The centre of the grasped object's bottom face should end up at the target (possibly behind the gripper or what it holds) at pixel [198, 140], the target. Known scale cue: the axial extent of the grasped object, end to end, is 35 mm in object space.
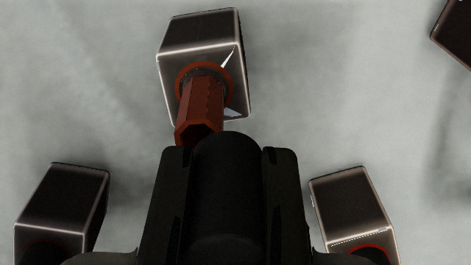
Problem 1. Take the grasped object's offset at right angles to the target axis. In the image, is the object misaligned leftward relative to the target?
No
